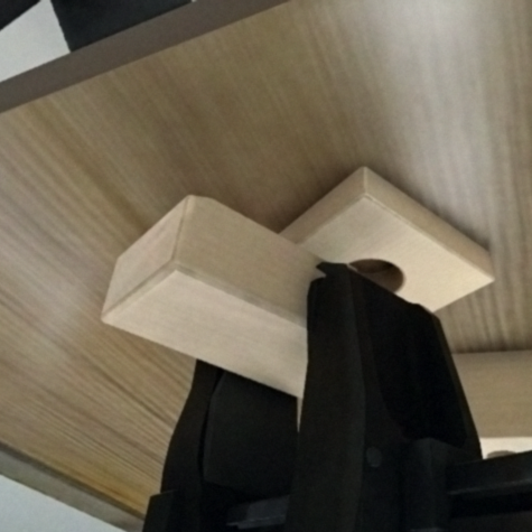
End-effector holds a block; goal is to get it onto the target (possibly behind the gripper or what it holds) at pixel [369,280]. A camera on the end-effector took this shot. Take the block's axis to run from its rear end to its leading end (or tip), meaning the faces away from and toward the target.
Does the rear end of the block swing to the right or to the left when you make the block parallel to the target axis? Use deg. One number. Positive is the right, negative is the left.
1
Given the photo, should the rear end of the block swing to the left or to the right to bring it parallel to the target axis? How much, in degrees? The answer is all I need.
Right, 1 degree
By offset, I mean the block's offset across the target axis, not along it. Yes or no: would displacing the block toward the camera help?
No
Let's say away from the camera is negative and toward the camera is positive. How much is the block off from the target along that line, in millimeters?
+23 mm
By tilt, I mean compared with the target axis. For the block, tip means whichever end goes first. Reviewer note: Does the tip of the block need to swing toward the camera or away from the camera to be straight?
The tip needs to swing 5° away from the camera.
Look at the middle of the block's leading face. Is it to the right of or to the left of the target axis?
Left
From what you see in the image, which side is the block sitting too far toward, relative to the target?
The left
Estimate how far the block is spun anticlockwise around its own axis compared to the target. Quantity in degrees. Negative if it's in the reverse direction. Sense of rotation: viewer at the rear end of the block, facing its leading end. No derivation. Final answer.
-1
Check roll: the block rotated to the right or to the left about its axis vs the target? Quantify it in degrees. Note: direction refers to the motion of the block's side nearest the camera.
Right, 1 degree
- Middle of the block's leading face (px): (277, 284)
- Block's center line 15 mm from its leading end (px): (270, 349)
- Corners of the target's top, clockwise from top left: (248, 280), (363, 191), (499, 280), (374, 344)
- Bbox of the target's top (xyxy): [248, 191, 499, 344]
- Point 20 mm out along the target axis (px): (371, 347)
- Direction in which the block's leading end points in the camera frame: [0.10, -0.84, 0.54]
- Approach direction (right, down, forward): [0.09, -0.78, 0.61]
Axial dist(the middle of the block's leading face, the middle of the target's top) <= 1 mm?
No
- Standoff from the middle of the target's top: 19 mm
